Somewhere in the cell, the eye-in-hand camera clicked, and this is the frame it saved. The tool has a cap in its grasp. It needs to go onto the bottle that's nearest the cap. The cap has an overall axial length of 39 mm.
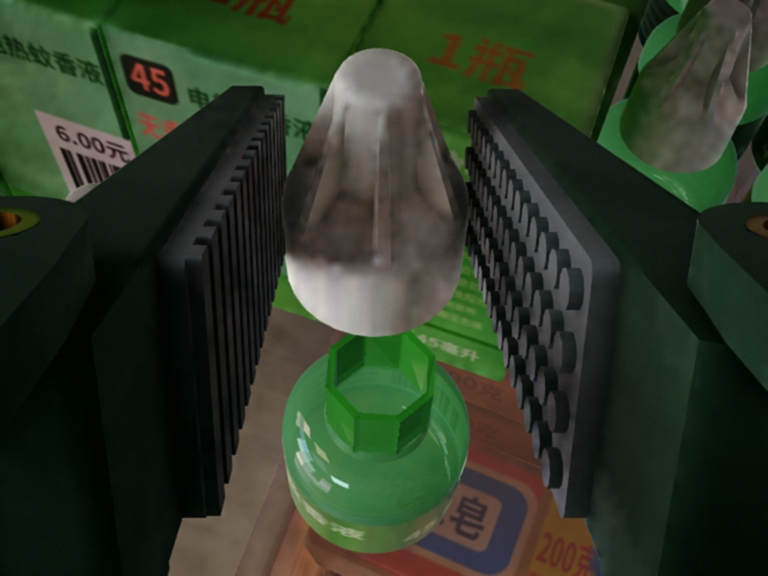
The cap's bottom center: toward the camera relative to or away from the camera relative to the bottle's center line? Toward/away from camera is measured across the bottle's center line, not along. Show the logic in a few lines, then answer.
Bottom at (374, 260), bottle at (381, 370)
Gap along the axis ≈ 33.5 mm
Pushed straight on, it lands at (368, 359)
Its miss has a component of 10.2 px away from the camera
Scale that way ≈ 4.77 px/mm
Offset = 10.2 / 4.77 = 2.1 mm
Final answer: away
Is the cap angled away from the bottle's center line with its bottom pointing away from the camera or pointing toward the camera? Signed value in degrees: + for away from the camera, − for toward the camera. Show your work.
If it were straight, the cap would be seen about 34° from end-on
It's seen about 33° from end-on
Its back end leans 34 - 33 = 1° toward the camera, so its bottom points away from the camera
Final answer: +1
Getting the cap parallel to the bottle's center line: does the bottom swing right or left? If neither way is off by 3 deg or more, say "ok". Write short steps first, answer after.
Bottom at (374, 260)
30 mm back along its center line: (377, 128)
If it were straight, that would be at (381, 125)
The difference has a component of 3.1 px left
At about 8.04 px/mm, that's 3.1 / 8.04 = 0.4 mm
Its back end leans asin(0.4 / 30) = 1° that way, so its bottom points right
Final answer: ok
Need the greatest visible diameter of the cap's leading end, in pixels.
174 px
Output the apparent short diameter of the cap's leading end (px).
146 px
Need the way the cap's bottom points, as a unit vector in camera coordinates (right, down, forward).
[-0.03, 0.52, 0.85]
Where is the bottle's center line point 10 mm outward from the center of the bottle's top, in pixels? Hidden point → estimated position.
(383, 345)
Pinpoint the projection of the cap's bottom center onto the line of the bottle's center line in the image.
(389, 272)
